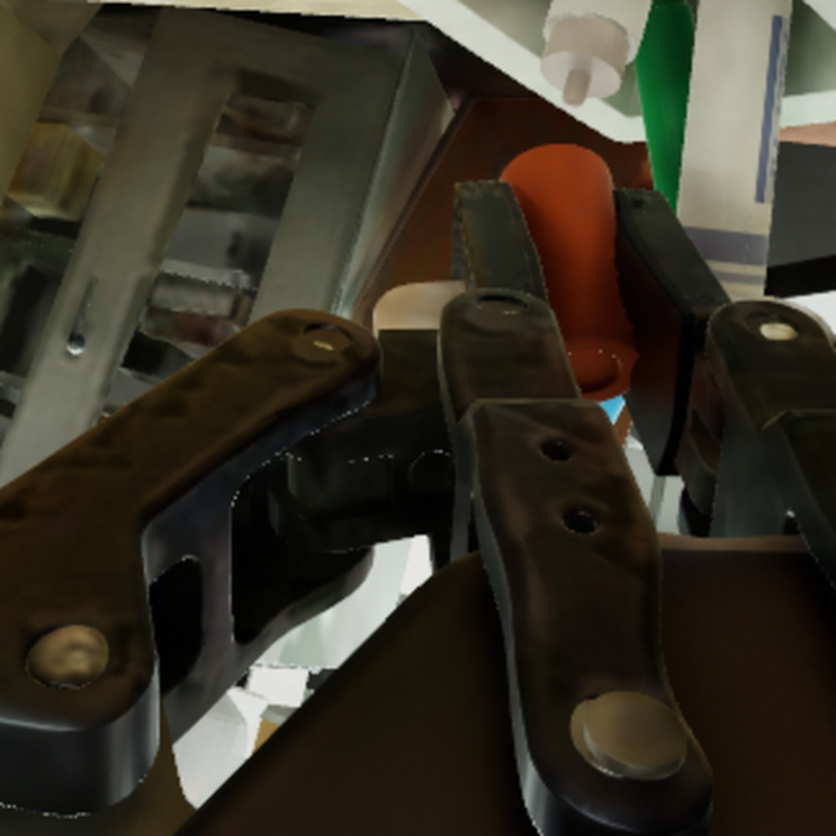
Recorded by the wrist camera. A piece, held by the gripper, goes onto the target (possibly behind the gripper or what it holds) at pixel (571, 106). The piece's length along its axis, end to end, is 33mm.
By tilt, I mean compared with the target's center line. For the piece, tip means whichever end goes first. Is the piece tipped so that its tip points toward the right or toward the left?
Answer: Its tip points toward the left.
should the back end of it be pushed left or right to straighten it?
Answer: left
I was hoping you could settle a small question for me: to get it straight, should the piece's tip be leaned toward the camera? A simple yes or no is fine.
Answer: Yes
